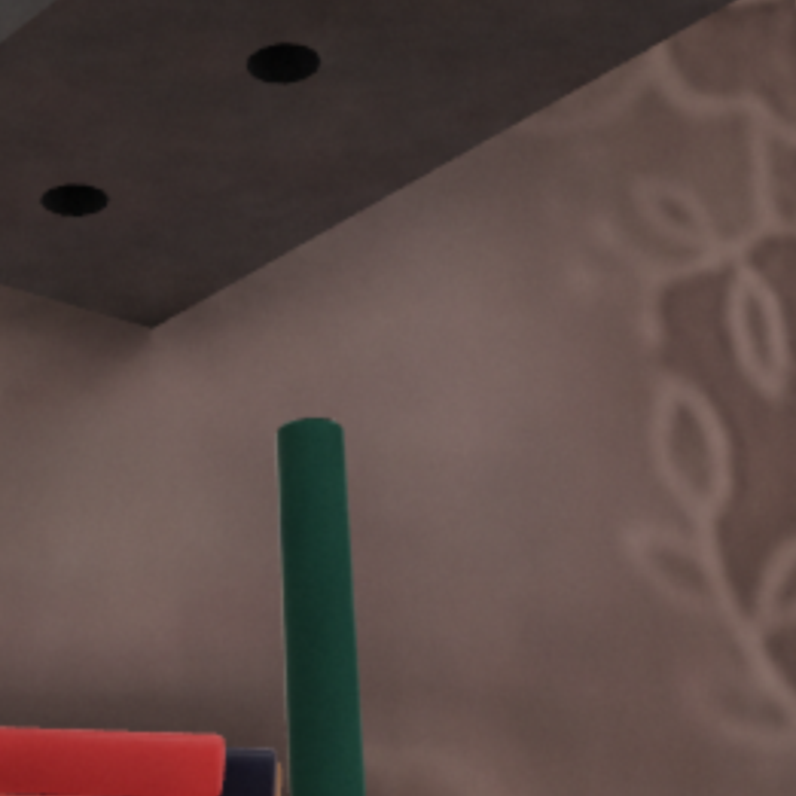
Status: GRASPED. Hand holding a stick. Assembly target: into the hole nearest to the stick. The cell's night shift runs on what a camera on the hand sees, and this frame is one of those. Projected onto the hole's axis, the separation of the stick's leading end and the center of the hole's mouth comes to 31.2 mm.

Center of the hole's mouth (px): (283, 64)
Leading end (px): (309, 426)
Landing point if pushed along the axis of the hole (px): (287, 65)
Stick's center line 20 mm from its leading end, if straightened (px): (326, 722)
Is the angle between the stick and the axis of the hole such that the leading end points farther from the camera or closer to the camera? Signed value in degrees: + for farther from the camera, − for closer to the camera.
-5
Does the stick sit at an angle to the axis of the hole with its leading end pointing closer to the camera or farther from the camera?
Closer
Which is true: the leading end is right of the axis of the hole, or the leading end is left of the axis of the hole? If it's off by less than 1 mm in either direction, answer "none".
none
